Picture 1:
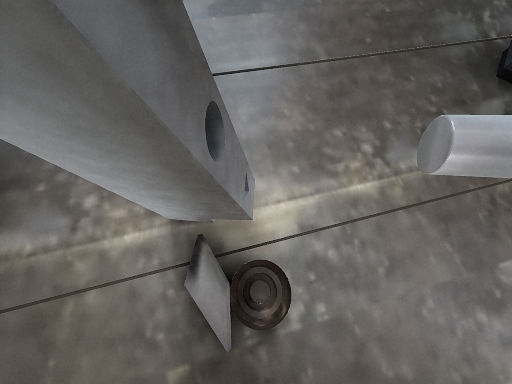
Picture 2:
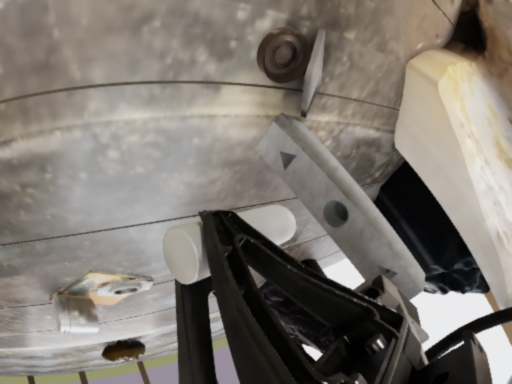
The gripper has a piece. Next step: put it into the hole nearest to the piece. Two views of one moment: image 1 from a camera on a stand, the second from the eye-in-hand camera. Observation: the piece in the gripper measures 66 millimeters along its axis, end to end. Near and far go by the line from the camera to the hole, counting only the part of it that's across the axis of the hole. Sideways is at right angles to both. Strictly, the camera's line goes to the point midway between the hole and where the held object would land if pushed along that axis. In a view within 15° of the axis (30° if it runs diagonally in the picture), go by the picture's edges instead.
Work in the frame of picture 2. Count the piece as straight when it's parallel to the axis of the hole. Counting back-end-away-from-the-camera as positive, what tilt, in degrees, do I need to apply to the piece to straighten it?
6.4 degrees
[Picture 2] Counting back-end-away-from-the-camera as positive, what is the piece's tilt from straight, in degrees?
-6.4 degrees
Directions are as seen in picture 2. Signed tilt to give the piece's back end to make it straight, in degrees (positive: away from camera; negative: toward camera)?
+6.4°
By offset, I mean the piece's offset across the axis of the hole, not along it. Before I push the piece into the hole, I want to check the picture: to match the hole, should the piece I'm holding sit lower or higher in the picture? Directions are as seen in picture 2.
lower
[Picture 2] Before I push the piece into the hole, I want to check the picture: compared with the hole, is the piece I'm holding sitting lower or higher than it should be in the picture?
higher
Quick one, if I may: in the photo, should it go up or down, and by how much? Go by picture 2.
Down, 7.2 mm
